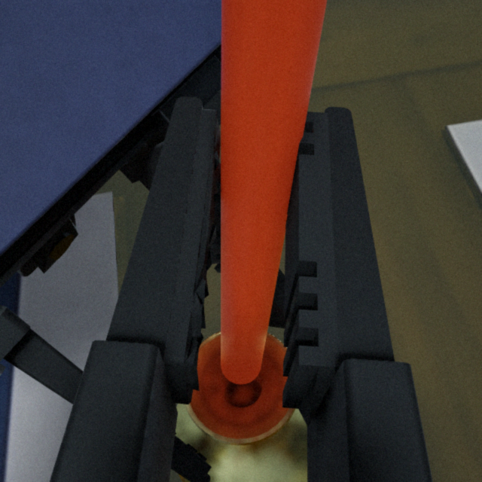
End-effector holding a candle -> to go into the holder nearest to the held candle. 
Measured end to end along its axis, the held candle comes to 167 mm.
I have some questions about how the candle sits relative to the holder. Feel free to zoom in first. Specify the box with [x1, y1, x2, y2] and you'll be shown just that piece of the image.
[170, 252, 400, 482]
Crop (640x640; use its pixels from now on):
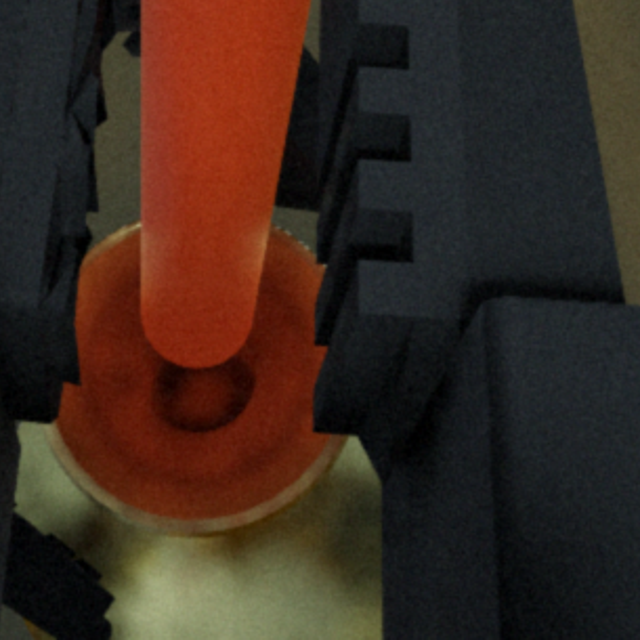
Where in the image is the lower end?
(196, 316)
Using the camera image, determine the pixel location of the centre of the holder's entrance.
(196, 360)
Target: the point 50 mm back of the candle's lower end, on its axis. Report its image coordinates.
(217, 85)
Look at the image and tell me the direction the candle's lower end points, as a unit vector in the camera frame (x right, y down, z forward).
[-0.03, 0.55, 0.83]
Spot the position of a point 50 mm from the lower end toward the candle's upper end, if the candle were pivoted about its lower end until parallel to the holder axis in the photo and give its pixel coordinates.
(151, 98)
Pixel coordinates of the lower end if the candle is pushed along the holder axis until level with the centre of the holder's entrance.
(199, 330)
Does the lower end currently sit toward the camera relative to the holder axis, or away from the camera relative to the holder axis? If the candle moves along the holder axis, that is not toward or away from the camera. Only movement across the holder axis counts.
Away
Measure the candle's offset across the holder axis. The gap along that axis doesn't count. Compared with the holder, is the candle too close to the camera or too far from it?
Too far
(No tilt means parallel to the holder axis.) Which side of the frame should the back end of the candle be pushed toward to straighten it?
Left
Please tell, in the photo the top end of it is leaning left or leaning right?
right
